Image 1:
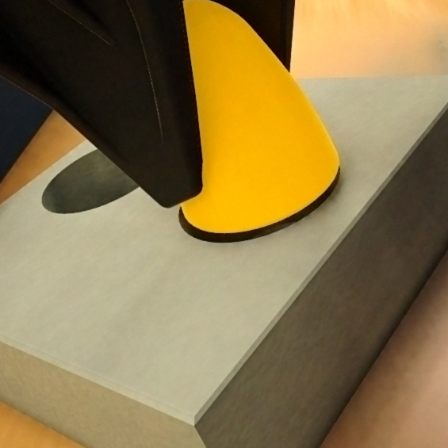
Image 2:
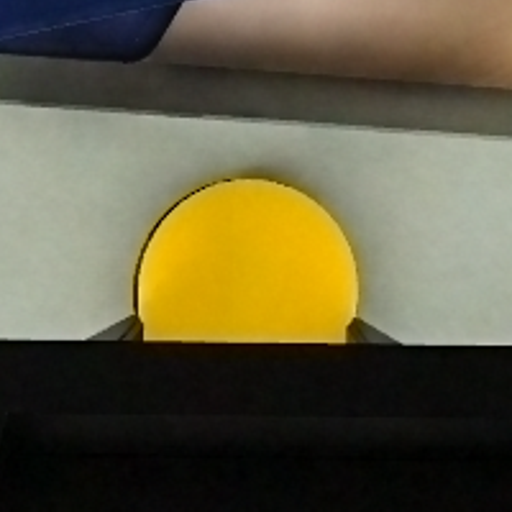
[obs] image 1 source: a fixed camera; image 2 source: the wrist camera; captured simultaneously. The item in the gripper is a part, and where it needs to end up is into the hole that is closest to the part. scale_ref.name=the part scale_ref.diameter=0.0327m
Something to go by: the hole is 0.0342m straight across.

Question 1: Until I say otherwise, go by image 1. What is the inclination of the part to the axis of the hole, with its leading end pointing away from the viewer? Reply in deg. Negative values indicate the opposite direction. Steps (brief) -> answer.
Leading end at [260, 185]
30 mm back along its center line: [206, 46]
If it were straight, that would be at [208, 46]
The difference has a component of 1.0 px away from the viewer
At about 1.67 px/mm, that's 1.0 / 1.67 = 0.6 mm
Its back end leans asin(0.6 / 30) = 1° that way, so its leading end points toward the viewer
Answer: -1

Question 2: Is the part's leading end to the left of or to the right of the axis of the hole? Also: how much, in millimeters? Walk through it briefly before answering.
Leading end at [260, 185], hole at [257, 189]
Gap along the axis ≈ 1.5 mm
Pushed straight in, it lands at [262, 191]
Its miss has a component of 4.6 px to the right
Scale that way ≈ 4.96 px/mm
Offset = 4.6 / 4.96 = 0.9 mm
Answer: right, 0.9 mm

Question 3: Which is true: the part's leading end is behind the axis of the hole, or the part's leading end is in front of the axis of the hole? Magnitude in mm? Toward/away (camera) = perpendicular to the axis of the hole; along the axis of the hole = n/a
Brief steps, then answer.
Image 1: leading end at [260, 185], hole at [257, 189]
Image 2: leading end at [248, 286], hole at [245, 292]
Let g be the gap along the axis, d the offset away from image 1's camera, and s the offset to the right in image 1
s ≈ 0.9 mm
In image 1 it looks 0.6 mm out along the axis: 0.87 g + 0.49 d = 0.6
In image 2 it looks 0.3 mm across the axis (right is positive): -0.71 d - 0.71 s = 0.3
Solving: g = 1.4 mm, d = -1.3 mm
Answer: in front, 1.3 mm
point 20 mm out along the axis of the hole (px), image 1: [224, 102]
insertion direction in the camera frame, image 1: [0.32, 0.80, 0.50]
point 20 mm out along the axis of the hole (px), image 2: [242, 364]
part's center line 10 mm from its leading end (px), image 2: [246, 321]
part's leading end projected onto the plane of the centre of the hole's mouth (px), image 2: [248, 281]
